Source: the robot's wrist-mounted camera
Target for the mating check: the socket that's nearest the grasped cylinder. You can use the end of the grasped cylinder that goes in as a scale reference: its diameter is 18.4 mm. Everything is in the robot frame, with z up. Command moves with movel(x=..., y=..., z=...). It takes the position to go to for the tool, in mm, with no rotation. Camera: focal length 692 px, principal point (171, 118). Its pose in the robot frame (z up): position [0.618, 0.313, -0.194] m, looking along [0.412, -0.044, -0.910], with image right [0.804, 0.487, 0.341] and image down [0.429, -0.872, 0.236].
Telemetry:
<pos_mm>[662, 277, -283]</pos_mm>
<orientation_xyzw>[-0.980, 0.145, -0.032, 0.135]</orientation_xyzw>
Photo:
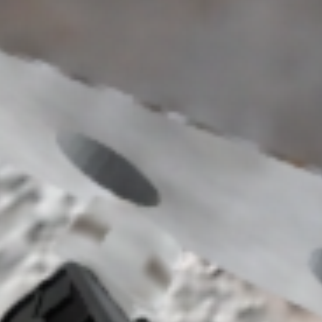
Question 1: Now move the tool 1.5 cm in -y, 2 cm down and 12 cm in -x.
movel(x=542, y=262, z=-303)
